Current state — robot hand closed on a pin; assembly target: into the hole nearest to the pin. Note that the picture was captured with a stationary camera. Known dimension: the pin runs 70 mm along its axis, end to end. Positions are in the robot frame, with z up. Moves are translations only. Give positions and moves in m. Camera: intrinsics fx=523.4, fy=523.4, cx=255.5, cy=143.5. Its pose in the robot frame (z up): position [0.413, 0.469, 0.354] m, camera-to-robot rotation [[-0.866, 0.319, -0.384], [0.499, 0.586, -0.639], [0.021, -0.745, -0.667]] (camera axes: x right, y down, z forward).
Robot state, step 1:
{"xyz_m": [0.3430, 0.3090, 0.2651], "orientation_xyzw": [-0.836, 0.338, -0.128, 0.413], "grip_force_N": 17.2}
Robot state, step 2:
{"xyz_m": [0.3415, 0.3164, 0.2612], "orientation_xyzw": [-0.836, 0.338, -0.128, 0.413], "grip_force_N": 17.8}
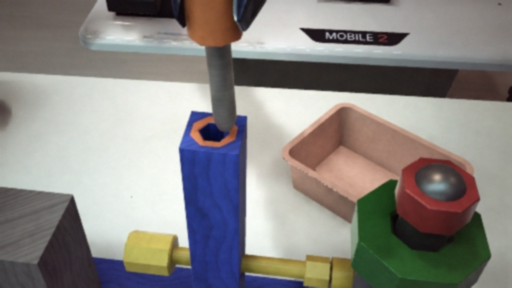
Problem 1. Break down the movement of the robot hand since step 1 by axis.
[-0.0015, 0.0074, -0.0039]
